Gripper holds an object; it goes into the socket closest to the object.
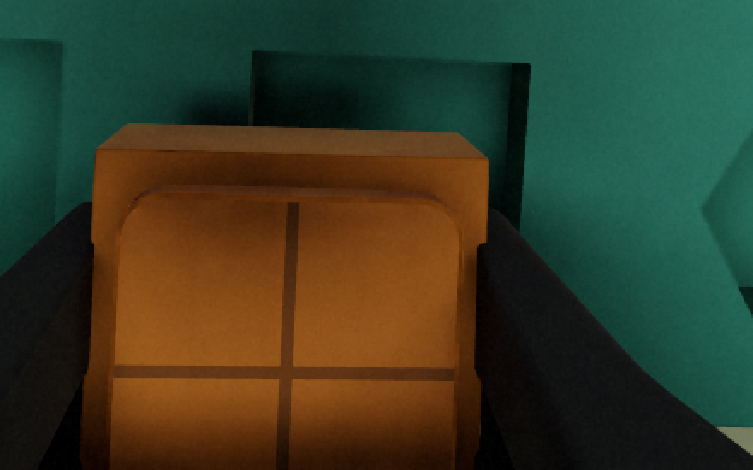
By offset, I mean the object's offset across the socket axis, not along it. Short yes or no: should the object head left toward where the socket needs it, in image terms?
No
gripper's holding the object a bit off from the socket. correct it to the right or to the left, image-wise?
to the right
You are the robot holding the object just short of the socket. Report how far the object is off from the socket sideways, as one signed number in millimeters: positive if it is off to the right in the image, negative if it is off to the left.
-11 mm
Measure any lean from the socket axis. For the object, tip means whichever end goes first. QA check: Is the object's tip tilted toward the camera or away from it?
The tip is tilted 6° away from the camera.
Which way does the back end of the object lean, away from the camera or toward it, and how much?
Toward the camera, 6 degrees.
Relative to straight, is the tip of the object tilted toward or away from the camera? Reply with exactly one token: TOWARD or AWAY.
AWAY
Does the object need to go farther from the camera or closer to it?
Closer to the camera, by 1 mm.
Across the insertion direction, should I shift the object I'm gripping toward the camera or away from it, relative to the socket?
I should shift it toward the camera.
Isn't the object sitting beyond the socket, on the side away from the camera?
Yes
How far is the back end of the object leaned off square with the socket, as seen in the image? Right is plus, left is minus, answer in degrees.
2°
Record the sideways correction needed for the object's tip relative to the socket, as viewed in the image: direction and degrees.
Right, 2°
